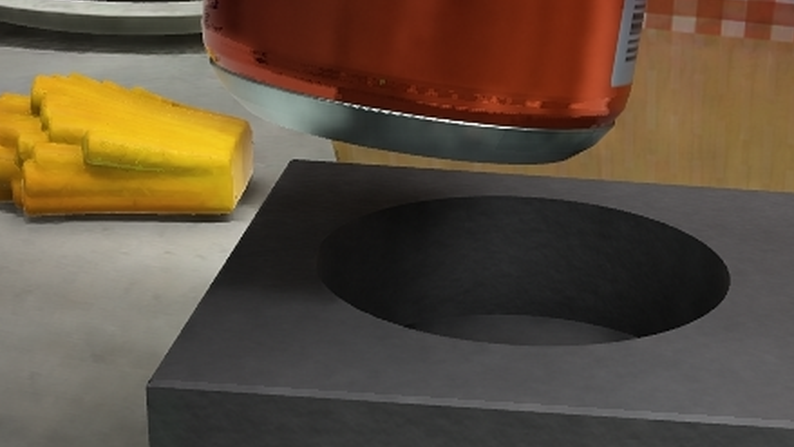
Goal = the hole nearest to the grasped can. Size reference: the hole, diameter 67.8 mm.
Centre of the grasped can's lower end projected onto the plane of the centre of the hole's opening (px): (408, 262)
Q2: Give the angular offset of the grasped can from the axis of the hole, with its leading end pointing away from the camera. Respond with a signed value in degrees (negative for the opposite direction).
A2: -8
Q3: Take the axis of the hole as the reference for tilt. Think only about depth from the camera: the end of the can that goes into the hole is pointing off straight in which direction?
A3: Toward the camera
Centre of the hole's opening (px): (524, 262)
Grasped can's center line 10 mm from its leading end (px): (419, 63)
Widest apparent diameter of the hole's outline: 415 px
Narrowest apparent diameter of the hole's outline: 149 px
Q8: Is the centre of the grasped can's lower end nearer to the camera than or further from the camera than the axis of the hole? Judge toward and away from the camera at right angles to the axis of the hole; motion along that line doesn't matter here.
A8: Nearer
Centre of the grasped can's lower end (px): (410, 127)
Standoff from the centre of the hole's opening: 22 mm
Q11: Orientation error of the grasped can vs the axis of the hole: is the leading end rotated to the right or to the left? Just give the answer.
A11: Left
